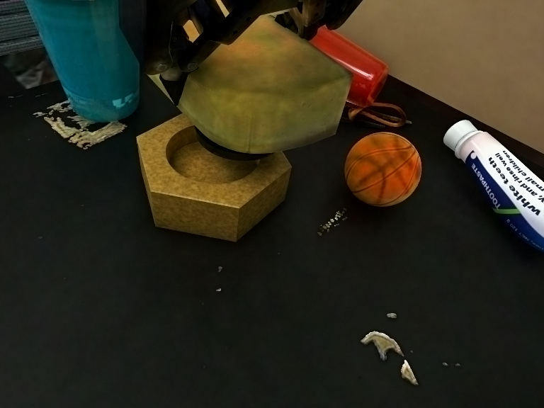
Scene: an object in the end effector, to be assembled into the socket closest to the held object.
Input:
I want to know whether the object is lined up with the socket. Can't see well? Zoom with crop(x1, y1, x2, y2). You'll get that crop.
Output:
crop(140, 0, 380, 240)
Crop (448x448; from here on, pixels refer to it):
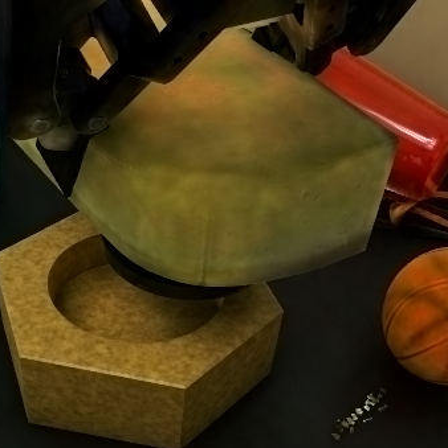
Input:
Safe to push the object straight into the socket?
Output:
Not yet. Shift the object 19.2 mm to the left and 10.5 mm nearer to the camera. Then slide it straight in.
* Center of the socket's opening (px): (137, 282)
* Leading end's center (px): (187, 244)
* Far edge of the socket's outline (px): (142, 230)
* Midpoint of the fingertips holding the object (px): (149, 153)
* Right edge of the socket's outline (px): (224, 288)
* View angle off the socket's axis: 50.5°
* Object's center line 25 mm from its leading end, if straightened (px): (192, 191)
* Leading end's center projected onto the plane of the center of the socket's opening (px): (185, 269)
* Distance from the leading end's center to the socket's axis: 21.9 mm
